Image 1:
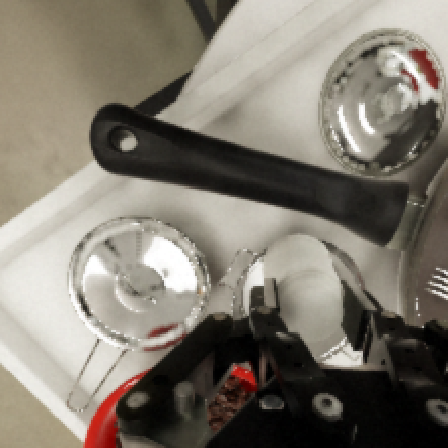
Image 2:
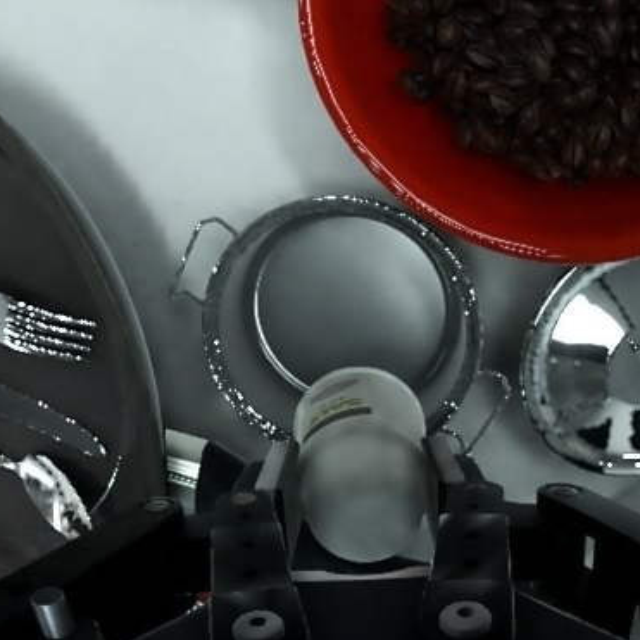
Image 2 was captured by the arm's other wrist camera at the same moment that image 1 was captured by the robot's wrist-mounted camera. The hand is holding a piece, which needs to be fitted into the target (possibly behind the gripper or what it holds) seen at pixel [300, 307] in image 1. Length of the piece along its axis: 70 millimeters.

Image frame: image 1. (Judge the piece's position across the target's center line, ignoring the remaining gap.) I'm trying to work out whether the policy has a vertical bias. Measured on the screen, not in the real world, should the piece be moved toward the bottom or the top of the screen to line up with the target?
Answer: Bottom

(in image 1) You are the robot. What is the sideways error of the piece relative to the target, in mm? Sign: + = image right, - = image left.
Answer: -6.7 mm

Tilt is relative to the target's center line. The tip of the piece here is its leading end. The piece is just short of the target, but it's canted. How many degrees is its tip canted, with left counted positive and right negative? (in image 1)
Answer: -8°

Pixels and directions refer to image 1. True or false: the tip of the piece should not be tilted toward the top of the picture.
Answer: True
